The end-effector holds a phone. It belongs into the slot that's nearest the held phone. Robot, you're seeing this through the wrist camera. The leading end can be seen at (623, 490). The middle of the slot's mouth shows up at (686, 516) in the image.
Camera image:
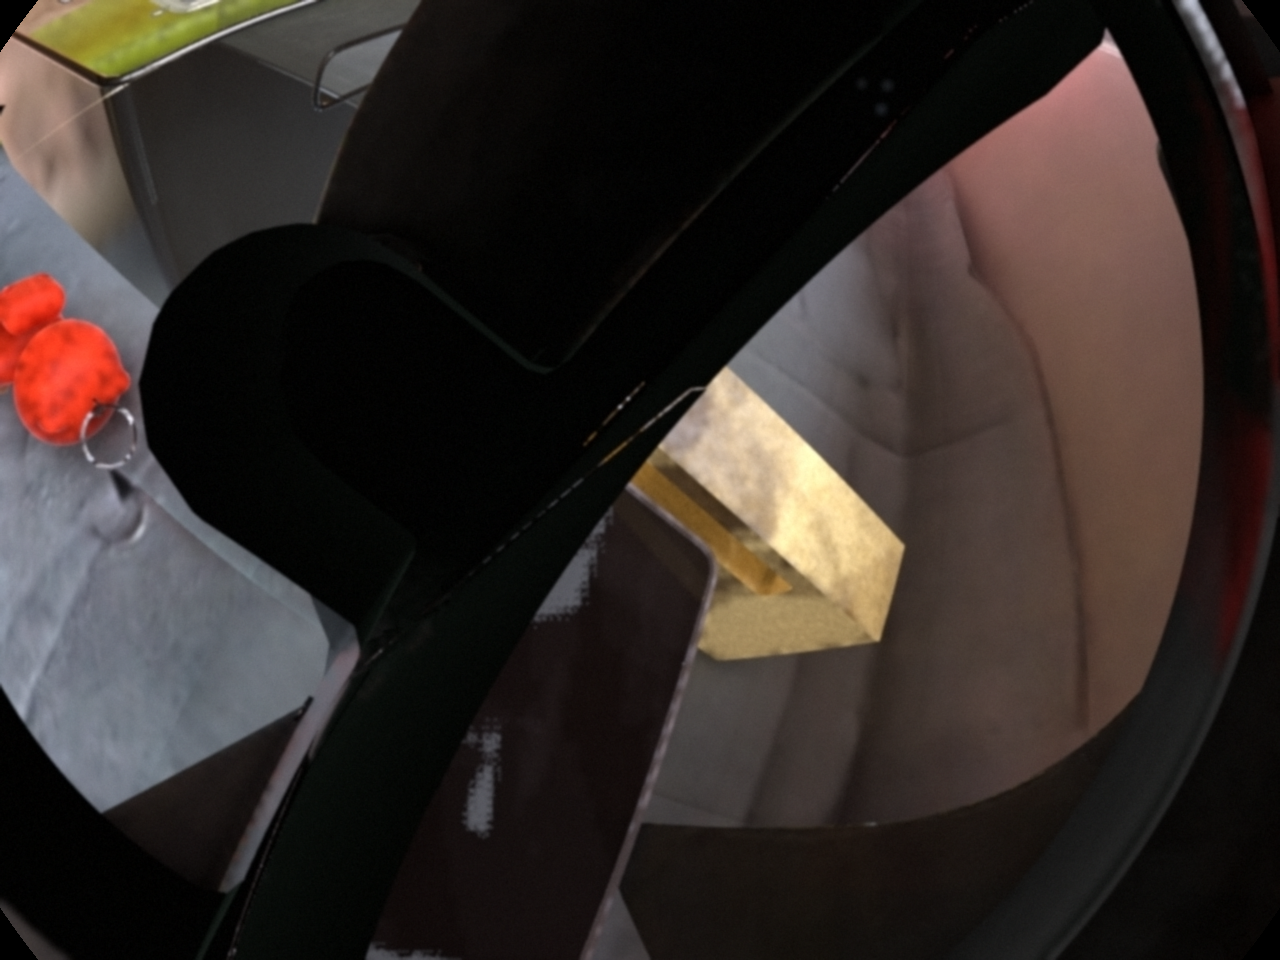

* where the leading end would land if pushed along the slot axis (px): (631, 478)
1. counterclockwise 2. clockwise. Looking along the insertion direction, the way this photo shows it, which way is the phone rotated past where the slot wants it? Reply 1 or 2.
2
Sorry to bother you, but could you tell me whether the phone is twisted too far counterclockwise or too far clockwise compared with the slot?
Clockwise
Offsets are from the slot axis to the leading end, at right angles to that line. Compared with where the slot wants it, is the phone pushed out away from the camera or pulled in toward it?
Pulled in
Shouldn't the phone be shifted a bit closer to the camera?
No
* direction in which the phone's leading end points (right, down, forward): [0.31, -0.71, 0.63]
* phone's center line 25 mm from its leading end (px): (587, 568)
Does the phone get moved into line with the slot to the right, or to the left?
right
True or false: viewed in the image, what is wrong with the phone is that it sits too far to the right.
False
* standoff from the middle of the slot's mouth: 4 mm
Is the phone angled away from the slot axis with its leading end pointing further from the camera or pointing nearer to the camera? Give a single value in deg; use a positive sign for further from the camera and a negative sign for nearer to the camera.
6
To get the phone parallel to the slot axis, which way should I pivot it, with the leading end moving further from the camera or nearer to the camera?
nearer
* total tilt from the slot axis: 11°
